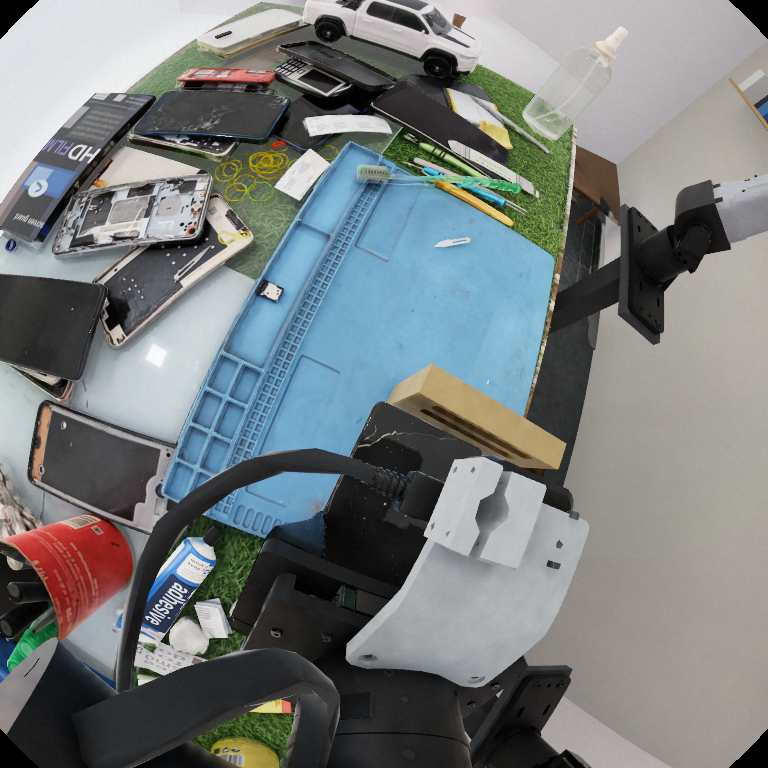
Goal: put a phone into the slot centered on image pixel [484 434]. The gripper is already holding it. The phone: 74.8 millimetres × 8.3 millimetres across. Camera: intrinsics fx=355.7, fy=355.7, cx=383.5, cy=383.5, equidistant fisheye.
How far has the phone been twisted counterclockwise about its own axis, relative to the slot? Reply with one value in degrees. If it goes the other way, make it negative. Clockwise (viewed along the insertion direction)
1.6
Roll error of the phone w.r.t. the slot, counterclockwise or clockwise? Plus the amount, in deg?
counterclockwise, 1.6°
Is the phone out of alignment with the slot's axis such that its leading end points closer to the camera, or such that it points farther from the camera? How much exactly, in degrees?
closer, 4.4°
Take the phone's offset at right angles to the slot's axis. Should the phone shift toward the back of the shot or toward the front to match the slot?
Toward the back
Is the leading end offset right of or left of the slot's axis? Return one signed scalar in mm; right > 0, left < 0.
-32.0
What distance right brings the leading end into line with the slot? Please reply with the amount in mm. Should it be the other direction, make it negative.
32.0
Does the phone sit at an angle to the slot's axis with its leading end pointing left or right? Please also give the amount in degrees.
right, 0.5°
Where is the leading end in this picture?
(432, 425)
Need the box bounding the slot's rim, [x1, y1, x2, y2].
[429, 405, 534, 459]
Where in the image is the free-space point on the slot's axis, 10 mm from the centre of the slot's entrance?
(478, 449)
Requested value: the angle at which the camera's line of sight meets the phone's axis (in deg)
82.3°
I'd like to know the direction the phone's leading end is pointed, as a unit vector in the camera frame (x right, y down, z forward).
[0.43, -0.89, 0.18]
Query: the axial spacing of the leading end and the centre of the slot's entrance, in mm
10.1 mm
